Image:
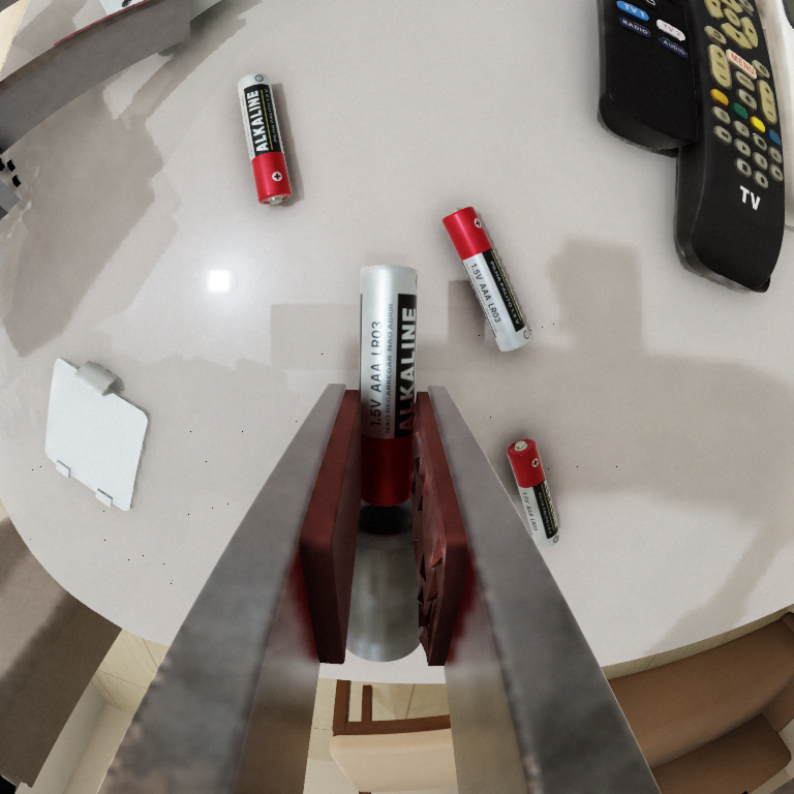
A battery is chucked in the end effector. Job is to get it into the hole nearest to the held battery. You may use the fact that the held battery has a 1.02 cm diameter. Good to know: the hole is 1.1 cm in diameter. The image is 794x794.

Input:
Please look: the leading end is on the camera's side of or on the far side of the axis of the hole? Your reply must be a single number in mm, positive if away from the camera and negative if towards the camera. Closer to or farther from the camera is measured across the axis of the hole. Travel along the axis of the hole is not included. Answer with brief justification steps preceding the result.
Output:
Leading end at [384, 500], hole at [382, 518]
Gap along the axis ≈ 2.9 mm
Pushed straight in, it lands at [384, 512]
Its miss has a component of 6.0 px away from the camera
Scale that way ≈ 2.74 px/mm
Offset = 6.0 / 2.74 = 2.2 mm
Answer: 2.2
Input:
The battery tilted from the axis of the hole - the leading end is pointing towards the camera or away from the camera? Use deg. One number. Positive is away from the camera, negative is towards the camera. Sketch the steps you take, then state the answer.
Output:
If it were straight, the battery would be seen about 59° from end-on
It's seen about 63° from end-on
Its back end leans 63 - 59 = 4° away from the camera, so its leading end points towards the camera
Answer: -4
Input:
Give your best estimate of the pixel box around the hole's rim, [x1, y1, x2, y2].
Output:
[354, 504, 410, 534]
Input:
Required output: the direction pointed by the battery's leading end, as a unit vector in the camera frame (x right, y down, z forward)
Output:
[-0.02, 0.98, 0.20]
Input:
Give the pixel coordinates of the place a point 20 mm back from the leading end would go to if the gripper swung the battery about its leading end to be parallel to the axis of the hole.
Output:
[386, 404]
